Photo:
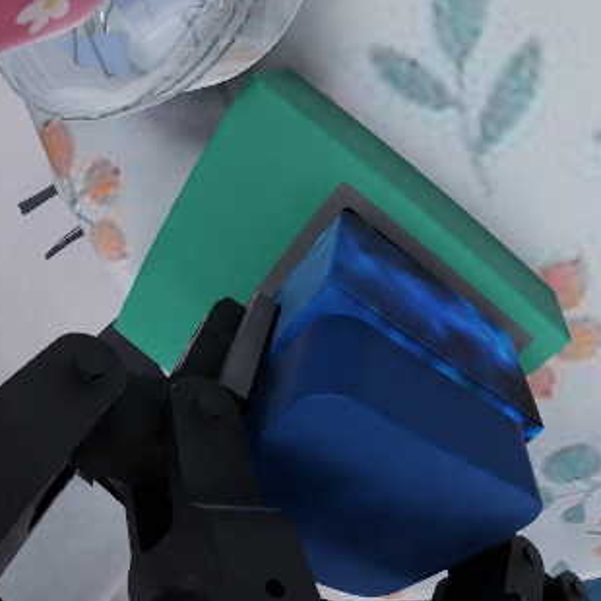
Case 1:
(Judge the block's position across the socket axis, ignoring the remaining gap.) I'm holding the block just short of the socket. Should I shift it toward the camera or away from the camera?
I should shift it away from the camera.

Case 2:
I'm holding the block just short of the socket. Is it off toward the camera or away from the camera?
It's off toward the camera.

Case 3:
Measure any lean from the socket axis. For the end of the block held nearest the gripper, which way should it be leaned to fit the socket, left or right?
left

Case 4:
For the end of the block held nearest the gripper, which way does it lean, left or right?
right
